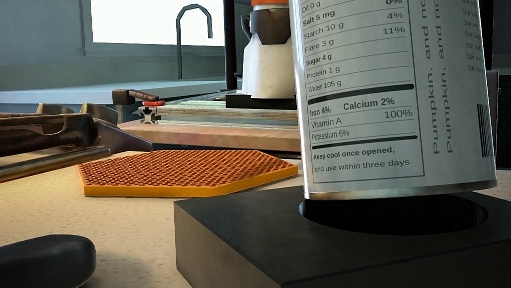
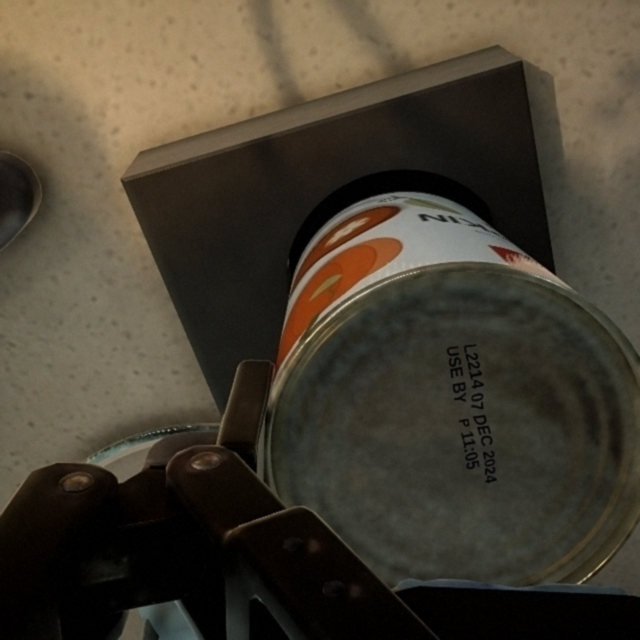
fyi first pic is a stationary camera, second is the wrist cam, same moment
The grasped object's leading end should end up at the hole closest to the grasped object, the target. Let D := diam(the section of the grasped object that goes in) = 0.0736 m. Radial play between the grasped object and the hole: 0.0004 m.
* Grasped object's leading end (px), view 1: (397, 192)
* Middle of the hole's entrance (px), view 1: (390, 208)
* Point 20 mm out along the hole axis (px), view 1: (390, 159)
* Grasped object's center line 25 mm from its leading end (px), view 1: (391, 129)
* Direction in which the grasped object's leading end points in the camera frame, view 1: [0.08, 1.00, -0.06]
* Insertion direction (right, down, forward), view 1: [0.03, 0.99, 0.14]
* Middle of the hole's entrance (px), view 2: (398, 278)
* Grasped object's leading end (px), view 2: (402, 304)
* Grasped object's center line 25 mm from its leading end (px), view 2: (410, 326)
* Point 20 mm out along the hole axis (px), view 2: (405, 306)
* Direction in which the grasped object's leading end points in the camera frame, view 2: [0.01, -0.28, 0.96]
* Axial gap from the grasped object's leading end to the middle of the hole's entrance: 7.6 mm
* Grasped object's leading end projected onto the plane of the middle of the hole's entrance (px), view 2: (399, 294)
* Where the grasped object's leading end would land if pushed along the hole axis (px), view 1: (397, 211)
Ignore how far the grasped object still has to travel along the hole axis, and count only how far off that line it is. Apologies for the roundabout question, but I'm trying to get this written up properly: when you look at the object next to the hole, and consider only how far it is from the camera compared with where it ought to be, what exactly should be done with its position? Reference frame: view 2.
Move it closer to the camera
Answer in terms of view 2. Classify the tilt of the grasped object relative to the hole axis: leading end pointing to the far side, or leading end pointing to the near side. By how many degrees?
12° to the far side
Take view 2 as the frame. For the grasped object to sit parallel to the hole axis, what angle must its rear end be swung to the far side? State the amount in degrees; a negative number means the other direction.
+12
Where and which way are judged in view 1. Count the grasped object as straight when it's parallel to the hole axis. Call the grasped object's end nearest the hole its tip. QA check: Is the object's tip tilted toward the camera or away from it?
The tip is tilted 10° toward the camera.
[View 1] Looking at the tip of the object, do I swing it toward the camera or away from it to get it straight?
Away
